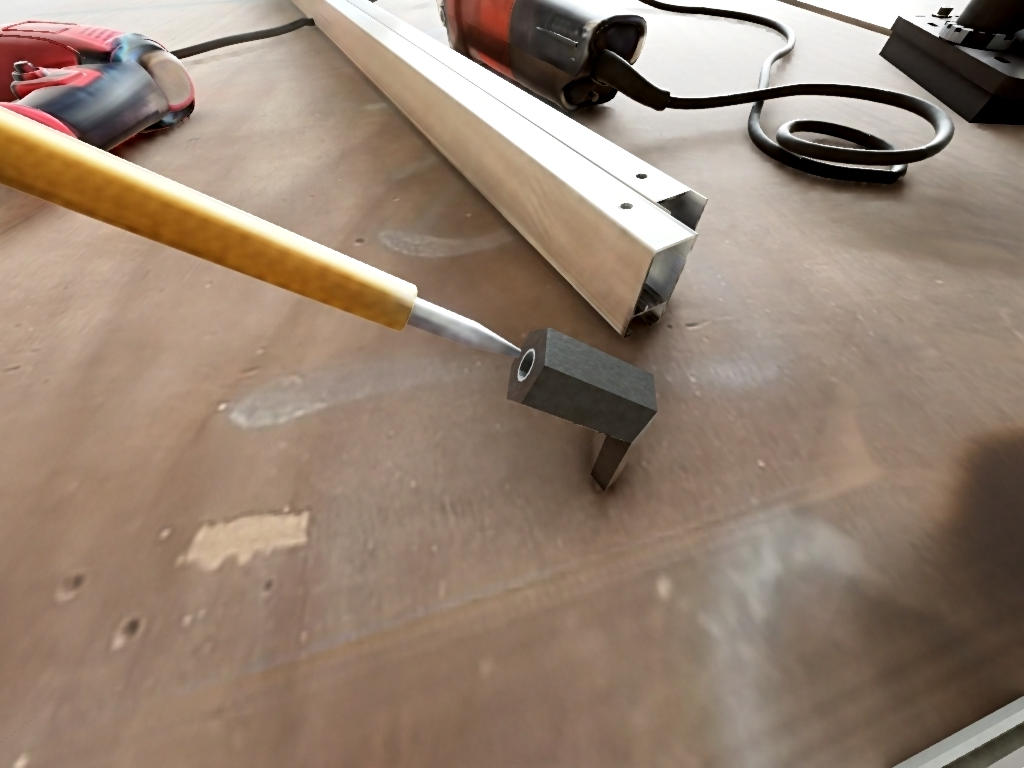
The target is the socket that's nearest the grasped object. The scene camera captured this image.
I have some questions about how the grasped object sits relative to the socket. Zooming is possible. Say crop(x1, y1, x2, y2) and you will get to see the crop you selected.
crop(390, 310, 600, 520)
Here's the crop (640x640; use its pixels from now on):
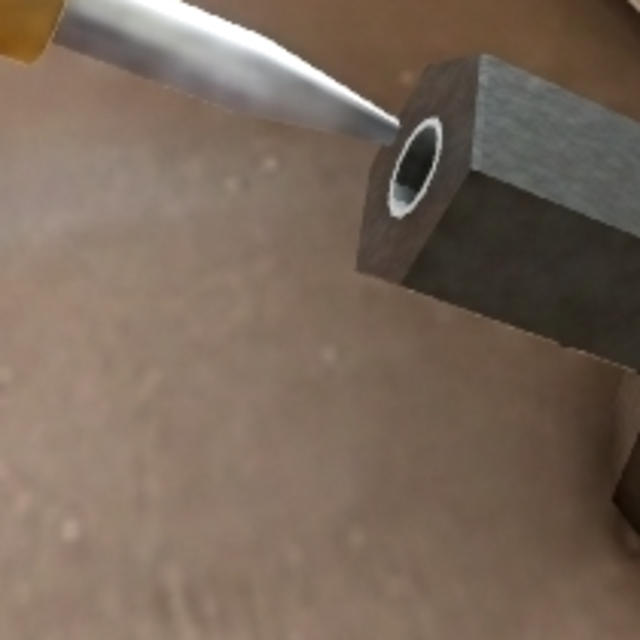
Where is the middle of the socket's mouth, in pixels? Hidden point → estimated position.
[414, 167]
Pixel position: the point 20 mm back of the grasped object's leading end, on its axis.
[141, 32]
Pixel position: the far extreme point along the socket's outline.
[400, 161]
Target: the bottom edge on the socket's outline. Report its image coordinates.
[397, 209]
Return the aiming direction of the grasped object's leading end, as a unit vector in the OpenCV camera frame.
[0.86, 0.31, 0.41]
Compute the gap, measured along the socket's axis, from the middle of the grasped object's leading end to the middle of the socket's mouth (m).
0.0023 m
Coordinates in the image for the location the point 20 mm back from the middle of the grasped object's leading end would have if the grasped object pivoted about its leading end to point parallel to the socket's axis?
[139, 28]
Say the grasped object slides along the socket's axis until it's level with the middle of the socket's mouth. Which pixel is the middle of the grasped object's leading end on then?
[419, 144]
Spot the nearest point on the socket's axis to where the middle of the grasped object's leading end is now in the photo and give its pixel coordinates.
[387, 156]
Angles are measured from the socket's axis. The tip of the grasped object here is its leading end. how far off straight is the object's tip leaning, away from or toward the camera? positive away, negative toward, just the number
+5°
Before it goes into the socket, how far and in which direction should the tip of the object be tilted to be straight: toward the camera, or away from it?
5° toward the camera
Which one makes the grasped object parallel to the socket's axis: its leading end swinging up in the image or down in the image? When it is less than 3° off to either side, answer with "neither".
neither
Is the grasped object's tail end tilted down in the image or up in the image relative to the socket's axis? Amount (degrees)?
down, 1°
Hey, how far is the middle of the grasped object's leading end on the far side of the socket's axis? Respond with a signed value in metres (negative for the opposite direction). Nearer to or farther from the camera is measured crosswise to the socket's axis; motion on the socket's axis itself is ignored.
0.0009
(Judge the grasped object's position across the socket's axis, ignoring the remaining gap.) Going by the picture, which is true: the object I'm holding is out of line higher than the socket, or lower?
higher
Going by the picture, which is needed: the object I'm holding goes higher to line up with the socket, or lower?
lower
